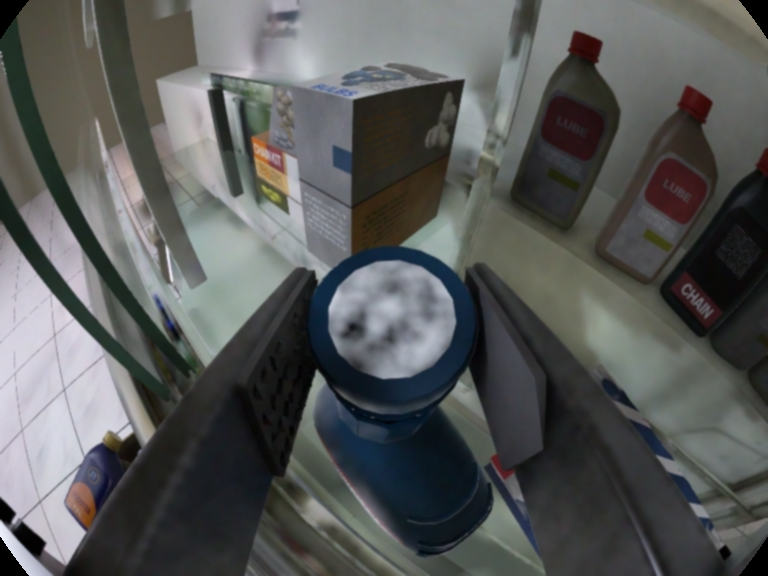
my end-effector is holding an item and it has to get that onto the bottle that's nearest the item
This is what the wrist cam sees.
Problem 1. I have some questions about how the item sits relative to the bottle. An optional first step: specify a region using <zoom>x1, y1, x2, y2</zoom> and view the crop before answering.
<zoom>230, 240, 480, 490</zoom>
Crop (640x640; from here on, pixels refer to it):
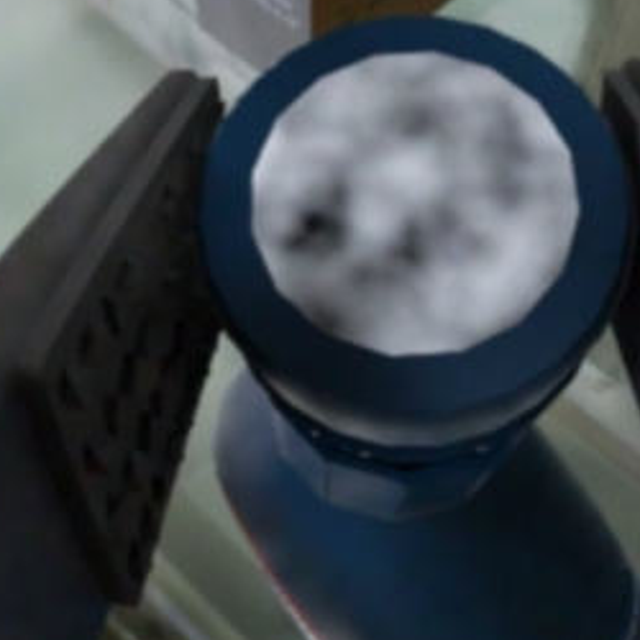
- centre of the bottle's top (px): (406, 339)
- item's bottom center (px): (414, 277)
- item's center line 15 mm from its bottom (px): (414, 232)
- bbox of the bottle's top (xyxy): [259, 216, 550, 479]
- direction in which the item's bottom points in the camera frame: [0.02, 0.46, 0.89]
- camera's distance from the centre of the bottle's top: 9.9 cm
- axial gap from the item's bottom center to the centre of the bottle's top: 10 mm
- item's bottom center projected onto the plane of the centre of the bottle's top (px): (407, 315)

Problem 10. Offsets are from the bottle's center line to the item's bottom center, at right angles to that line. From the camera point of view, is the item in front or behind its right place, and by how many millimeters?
Behind, 3 mm

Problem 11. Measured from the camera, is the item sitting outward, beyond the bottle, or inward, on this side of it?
Outward

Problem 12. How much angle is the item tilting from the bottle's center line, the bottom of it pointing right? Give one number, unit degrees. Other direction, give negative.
3

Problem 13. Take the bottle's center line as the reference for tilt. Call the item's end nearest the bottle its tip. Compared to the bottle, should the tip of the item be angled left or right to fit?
Left.

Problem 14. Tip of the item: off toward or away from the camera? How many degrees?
Away, 13°

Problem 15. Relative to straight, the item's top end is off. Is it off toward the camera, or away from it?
toward
